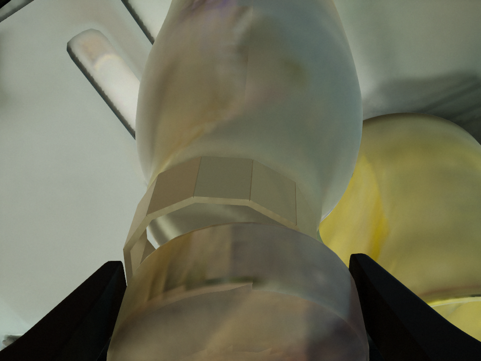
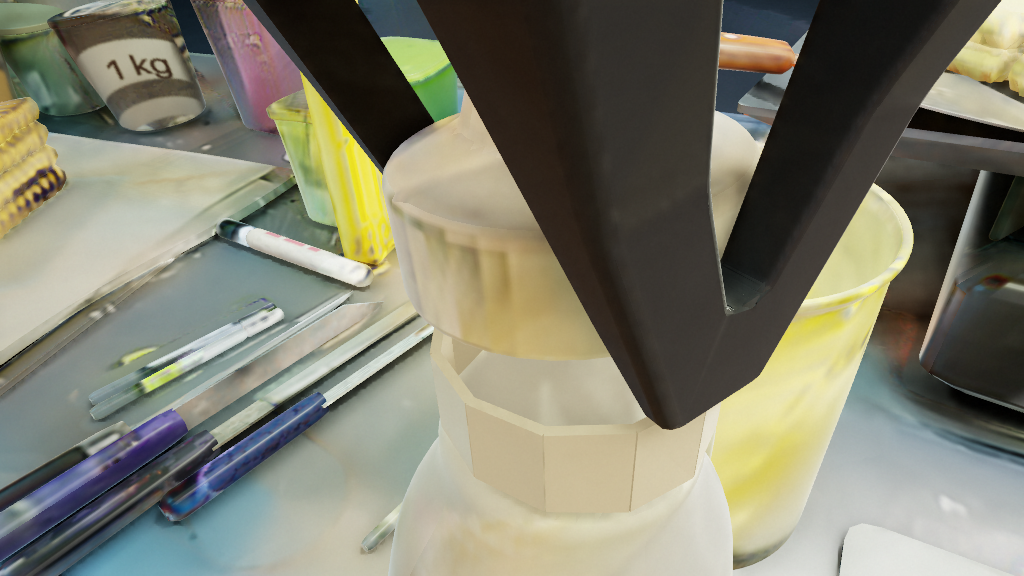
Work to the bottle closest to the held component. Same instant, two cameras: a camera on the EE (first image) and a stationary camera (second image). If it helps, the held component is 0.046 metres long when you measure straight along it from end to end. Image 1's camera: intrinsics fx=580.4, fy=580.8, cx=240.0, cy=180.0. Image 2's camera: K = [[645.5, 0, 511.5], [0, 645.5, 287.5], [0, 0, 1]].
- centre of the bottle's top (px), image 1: [220, 273]
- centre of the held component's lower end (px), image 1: [240, 307]
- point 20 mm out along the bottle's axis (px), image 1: [209, 357]
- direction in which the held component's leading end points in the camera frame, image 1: [-0.03, -0.52, 0.85]
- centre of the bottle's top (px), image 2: [576, 324]
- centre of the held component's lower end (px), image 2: [570, 262]
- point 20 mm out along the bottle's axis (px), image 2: [578, 187]
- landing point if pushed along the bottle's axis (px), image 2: [570, 302]
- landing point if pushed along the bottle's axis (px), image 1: [242, 282]

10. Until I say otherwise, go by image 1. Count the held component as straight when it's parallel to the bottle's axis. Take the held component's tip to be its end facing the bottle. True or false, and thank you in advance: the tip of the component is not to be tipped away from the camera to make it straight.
True

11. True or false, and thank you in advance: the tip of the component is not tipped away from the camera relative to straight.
False

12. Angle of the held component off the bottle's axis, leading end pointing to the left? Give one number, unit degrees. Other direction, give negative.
5

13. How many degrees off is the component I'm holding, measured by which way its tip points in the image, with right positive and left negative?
-5°

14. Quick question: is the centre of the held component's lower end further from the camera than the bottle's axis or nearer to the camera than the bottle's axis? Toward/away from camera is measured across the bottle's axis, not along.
further

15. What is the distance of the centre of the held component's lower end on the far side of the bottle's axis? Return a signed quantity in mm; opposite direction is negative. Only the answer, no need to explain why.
2

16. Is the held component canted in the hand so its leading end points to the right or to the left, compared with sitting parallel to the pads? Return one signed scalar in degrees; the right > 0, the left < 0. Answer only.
-1
